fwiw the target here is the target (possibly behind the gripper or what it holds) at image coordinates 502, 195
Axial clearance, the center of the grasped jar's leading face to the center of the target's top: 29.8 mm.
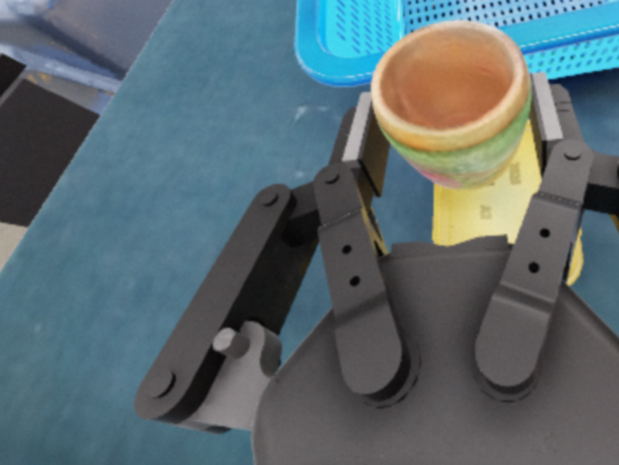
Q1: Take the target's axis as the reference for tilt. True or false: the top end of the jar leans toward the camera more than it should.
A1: False

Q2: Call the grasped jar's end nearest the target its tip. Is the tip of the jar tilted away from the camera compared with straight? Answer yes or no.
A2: no

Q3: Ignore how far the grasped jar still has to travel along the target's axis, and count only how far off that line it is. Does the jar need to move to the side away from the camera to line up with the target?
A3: No

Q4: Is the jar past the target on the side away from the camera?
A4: Yes
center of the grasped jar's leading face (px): (467, 148)
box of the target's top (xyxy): [437, 118, 580, 285]
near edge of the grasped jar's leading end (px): (478, 190)
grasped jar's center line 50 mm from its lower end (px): (447, 75)
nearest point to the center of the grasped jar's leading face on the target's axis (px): (498, 176)
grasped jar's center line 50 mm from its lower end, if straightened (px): (447, 92)
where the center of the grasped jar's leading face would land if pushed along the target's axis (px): (475, 170)
